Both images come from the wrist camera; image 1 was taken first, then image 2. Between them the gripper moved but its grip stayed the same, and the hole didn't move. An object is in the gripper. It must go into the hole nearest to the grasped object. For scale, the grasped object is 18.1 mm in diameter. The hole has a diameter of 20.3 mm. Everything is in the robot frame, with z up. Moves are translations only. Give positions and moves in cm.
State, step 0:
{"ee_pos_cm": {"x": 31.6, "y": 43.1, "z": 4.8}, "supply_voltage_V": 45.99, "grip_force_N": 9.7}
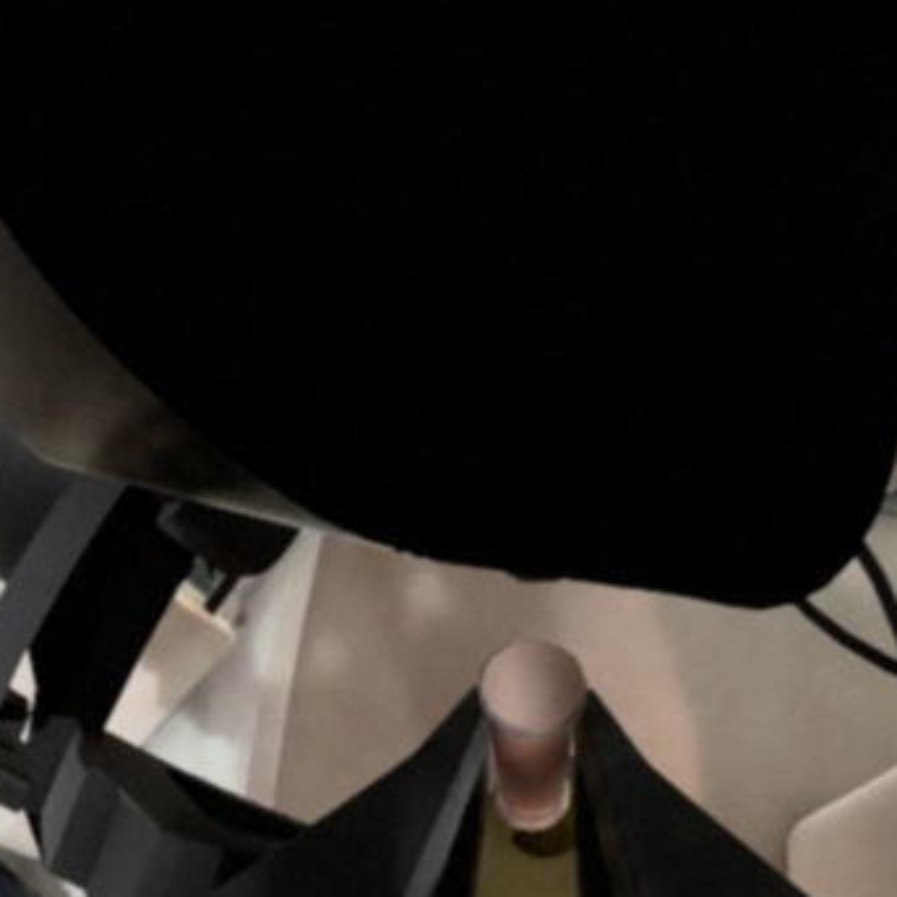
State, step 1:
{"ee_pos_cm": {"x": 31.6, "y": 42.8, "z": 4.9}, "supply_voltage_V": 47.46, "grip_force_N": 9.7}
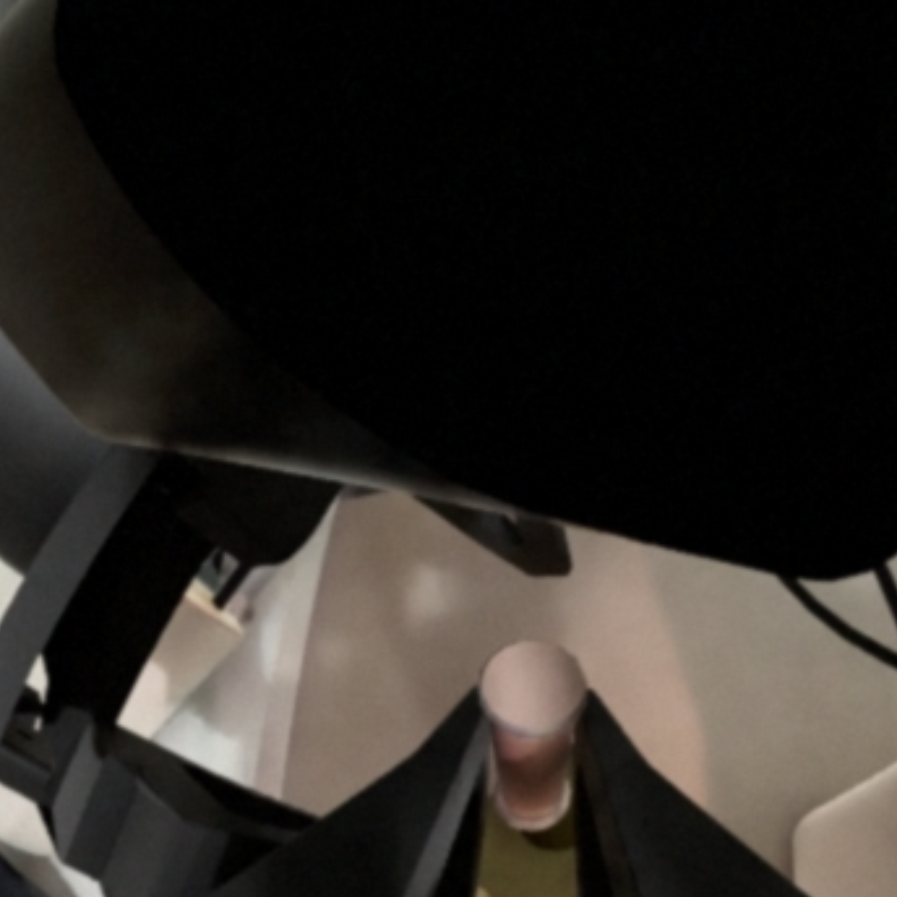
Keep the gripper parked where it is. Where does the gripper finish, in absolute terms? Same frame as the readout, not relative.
{"x": 31.6, "y": 42.8, "z": 4.9}

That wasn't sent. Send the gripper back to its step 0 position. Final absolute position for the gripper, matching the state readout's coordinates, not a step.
{"x": 31.6, "y": 43.1, "z": 4.8}
